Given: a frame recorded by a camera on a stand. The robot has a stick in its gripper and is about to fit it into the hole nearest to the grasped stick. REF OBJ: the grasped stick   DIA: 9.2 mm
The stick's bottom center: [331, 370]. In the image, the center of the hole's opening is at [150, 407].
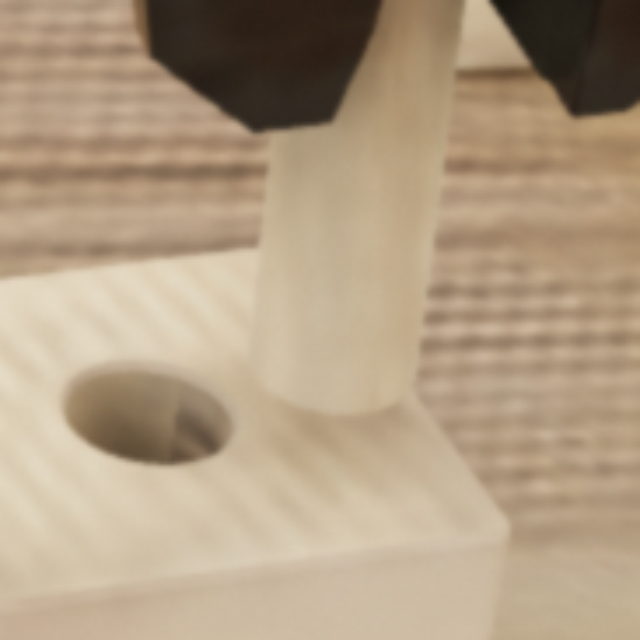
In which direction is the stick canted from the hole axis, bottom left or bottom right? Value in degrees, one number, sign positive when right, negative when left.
+2
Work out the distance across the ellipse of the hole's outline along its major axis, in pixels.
173 px
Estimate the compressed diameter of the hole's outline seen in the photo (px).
99 px
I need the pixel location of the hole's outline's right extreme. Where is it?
[236, 420]
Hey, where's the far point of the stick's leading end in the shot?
[335, 324]
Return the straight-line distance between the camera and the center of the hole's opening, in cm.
22.0 cm
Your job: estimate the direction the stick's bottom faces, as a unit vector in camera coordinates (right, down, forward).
[-0.04, 0.89, 0.46]
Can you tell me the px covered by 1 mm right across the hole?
18.0
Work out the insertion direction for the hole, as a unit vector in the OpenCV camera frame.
[-0.07, 0.88, 0.46]
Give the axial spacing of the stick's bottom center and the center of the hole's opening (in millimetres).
4.5 mm
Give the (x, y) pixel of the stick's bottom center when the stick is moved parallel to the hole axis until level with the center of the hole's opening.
[320, 436]
